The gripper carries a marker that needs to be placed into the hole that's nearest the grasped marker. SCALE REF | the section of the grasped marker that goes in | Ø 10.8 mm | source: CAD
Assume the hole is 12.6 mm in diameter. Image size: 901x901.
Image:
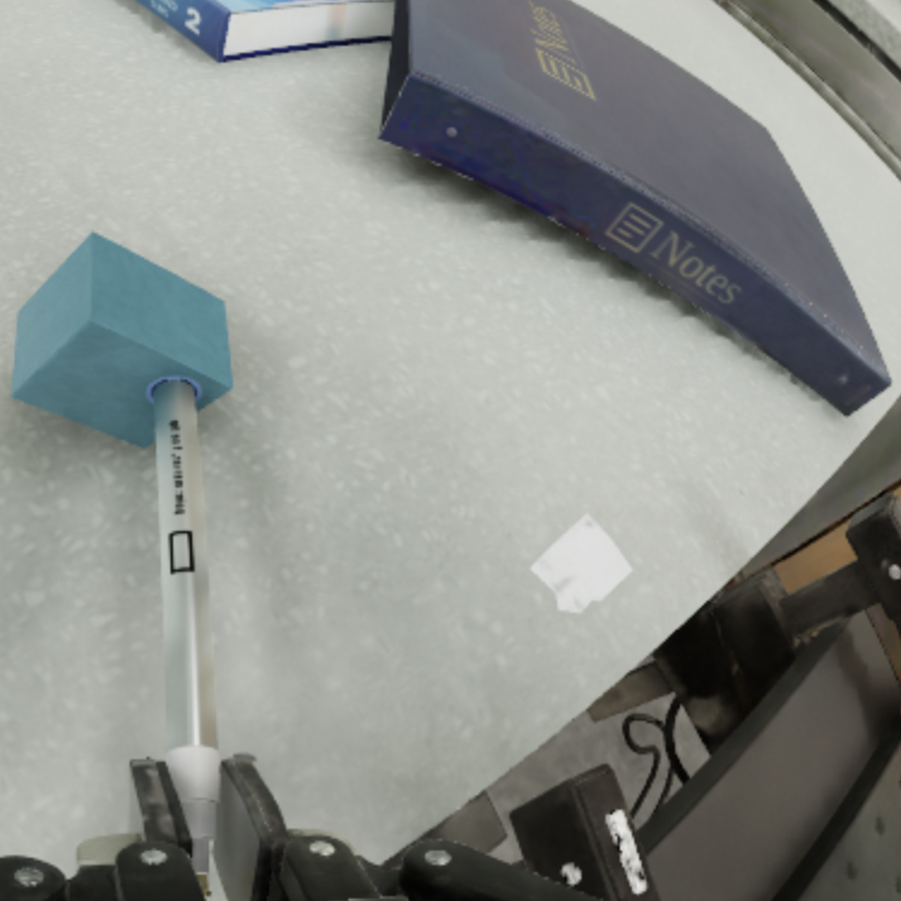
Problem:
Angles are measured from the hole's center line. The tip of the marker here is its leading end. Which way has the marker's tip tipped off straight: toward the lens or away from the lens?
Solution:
Away from the lens, by 7°.
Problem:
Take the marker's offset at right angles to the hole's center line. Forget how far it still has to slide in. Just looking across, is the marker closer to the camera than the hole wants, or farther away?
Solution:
closer
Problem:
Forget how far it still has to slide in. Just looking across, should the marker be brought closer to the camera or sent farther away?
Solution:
farther away
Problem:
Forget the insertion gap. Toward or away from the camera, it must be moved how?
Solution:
Away from the camera
